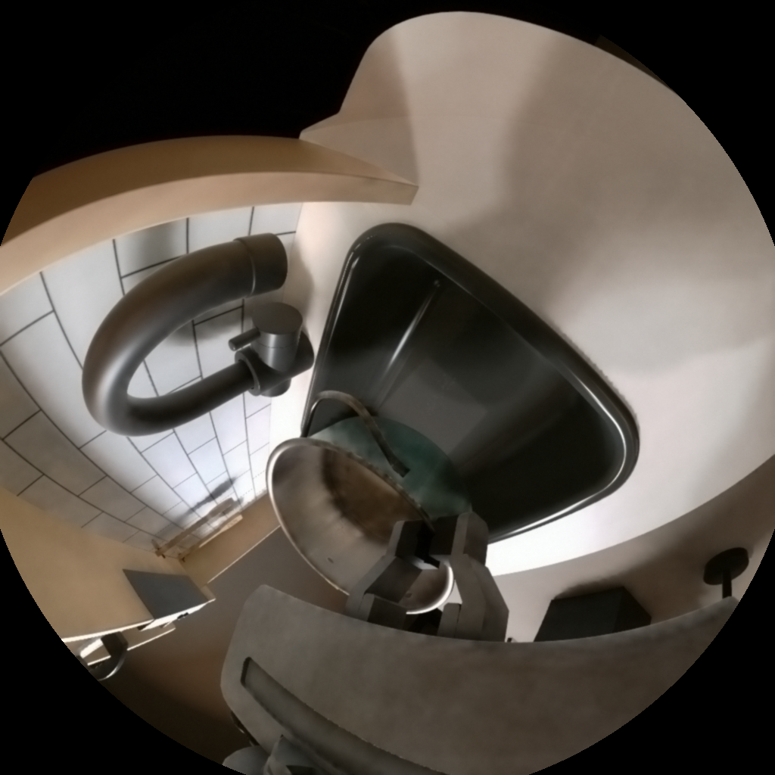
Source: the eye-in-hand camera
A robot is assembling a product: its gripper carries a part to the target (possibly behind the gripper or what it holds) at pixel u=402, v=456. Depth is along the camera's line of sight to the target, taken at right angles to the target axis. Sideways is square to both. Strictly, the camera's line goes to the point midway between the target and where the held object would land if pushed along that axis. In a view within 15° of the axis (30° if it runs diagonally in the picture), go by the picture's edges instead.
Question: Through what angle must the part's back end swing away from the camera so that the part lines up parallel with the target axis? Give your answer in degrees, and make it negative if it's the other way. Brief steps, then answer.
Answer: If it were straight, the part would be seen about 62° from end-on
It's seen about 47° from end-on
Its back end leans 62 - 47 = 15° towards the camera, so its leading end points away from the camera
So: 15
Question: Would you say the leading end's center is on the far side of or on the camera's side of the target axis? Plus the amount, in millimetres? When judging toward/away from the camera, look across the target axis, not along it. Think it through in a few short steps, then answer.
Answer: Leading end at [392, 490], target at [402, 456]
Gap along the axis ≈ 18.5 mm
Pushed straight in, it lands at [408, 473]
Its miss has a component of 8.2 px away from the camera
Scale that way ≈ 0.84 px/mm
Offset = 8.2 / 0.84 = 9.8 mm
So: far side, 9.8 mm
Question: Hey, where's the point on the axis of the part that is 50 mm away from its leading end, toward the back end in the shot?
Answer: [344, 540]
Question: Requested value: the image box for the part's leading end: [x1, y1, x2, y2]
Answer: [333, 421, 465, 545]
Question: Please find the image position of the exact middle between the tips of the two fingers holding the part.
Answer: [442, 520]
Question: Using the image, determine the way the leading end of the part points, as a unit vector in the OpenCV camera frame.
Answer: [0.51, -0.27, 0.82]
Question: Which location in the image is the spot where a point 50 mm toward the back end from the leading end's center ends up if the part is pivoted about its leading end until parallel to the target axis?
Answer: [338, 545]
